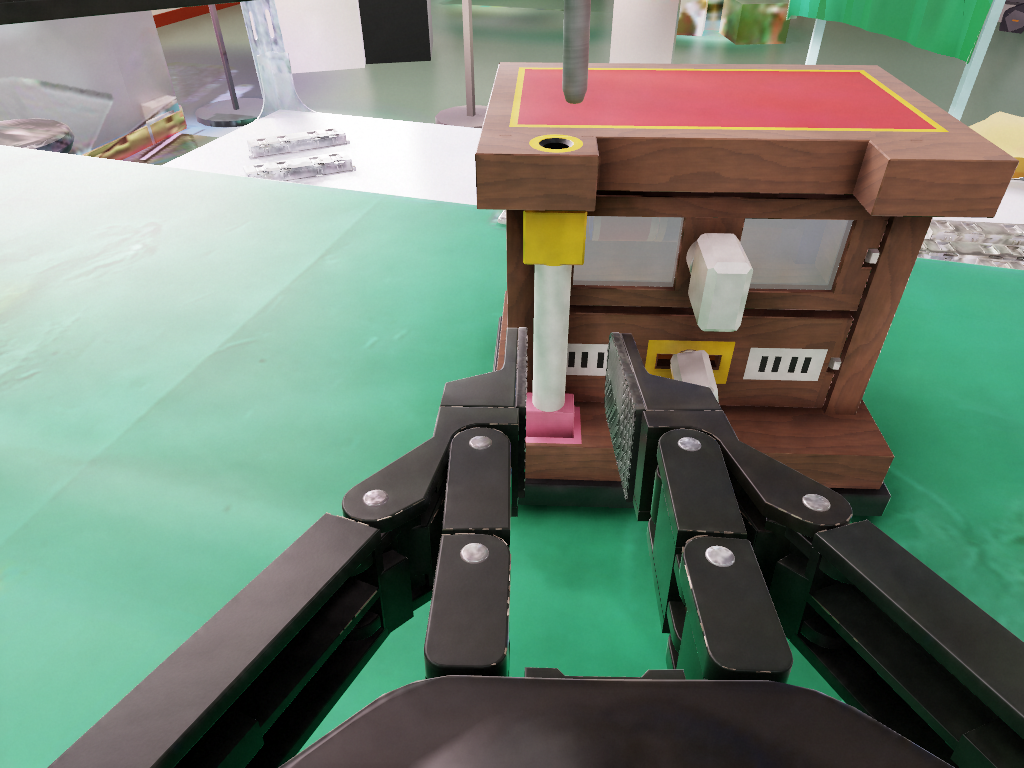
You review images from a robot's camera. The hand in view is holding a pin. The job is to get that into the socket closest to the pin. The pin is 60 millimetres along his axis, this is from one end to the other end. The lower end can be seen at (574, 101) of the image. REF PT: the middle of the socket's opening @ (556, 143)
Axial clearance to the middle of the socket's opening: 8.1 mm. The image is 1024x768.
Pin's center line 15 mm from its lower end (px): (576, 33)
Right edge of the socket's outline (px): (571, 143)
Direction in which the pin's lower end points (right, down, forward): [0.03, 0.78, 0.62]
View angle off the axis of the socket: 72°
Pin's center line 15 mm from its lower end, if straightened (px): (577, 33)
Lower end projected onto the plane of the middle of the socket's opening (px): (572, 135)

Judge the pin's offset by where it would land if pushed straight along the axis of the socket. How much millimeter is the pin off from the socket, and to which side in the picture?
4 mm to the right

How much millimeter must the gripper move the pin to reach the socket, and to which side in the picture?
4 mm to the left

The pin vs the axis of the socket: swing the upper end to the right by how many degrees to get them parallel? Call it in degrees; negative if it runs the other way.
1

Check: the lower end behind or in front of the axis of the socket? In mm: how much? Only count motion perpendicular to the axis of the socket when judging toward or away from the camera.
6 mm behind

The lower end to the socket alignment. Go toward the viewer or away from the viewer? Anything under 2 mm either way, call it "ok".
Toward
